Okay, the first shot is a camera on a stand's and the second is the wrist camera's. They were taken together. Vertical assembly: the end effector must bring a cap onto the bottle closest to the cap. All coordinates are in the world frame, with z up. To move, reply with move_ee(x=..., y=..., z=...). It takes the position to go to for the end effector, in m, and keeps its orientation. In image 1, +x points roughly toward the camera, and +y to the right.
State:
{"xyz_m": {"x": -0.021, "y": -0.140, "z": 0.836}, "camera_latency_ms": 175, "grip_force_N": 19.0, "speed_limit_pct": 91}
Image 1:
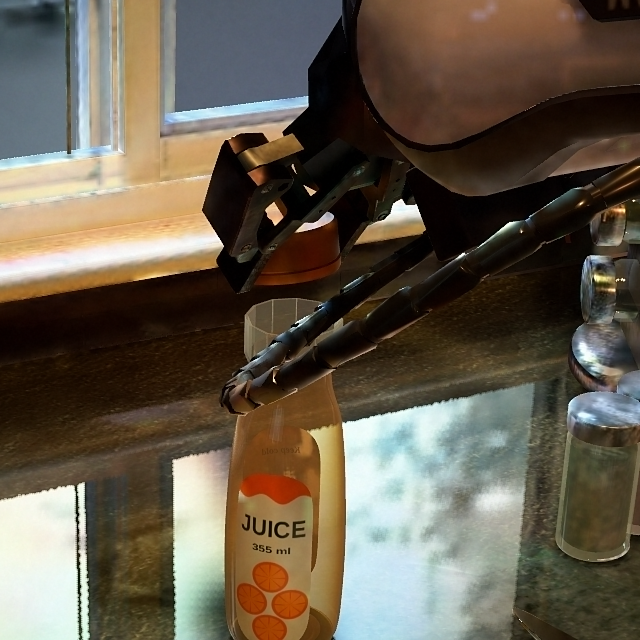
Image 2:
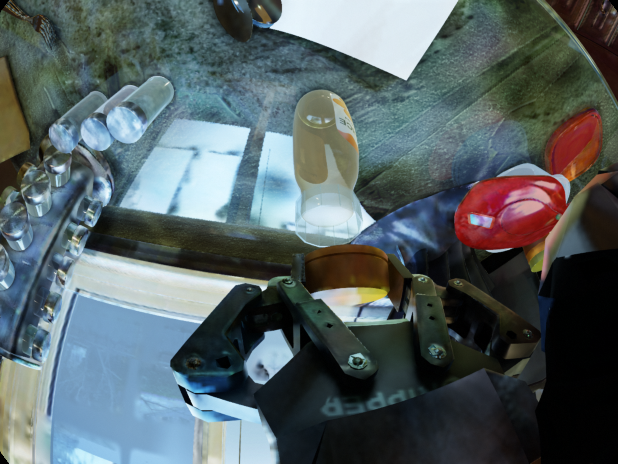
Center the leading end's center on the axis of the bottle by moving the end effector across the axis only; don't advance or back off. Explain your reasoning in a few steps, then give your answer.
Now at {"x": -0.021, "y": -0.140, "z": 0.836}
Move by {"x": -0.008, "y": 0.004, "z": 0.000}
x: -0.021 - 0.008 = -0.029
y: -0.140 + 0.004 = -0.136
z: 0.836 + 0.000 = 0.836
Final answer: move_ee(x=-0.029, y=-0.136, z=0.836)
